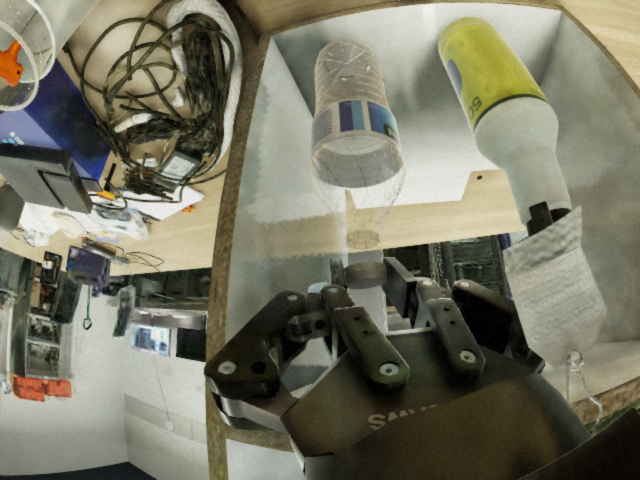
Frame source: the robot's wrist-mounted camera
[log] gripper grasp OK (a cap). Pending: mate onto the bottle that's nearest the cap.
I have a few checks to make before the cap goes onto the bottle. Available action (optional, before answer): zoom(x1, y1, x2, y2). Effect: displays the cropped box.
zoom(330, 200, 430, 300)
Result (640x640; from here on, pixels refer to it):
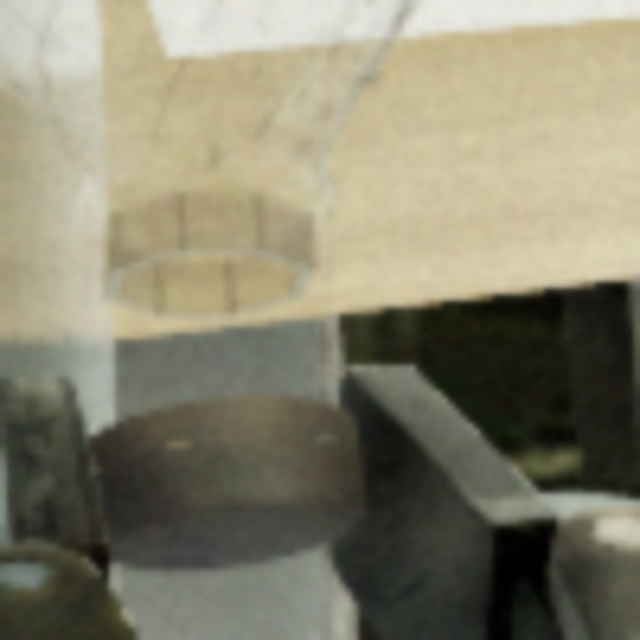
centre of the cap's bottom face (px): [215, 441]
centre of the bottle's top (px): [208, 285]
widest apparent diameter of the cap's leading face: 283 px
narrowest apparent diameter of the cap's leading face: 82 px
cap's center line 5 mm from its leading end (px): [221, 493]
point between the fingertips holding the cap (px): [203, 461]
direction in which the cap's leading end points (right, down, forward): [-0.07, -0.92, 0.40]
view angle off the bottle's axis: 70.7 degrees
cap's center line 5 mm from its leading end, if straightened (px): [217, 493]
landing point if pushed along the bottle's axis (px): [207, 284]

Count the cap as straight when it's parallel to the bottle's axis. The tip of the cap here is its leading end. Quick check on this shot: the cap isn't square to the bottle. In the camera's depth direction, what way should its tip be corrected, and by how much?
Toward the camera, 2.3°

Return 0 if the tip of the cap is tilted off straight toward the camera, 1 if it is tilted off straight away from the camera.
1

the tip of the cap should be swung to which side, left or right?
right

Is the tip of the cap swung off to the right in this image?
No.
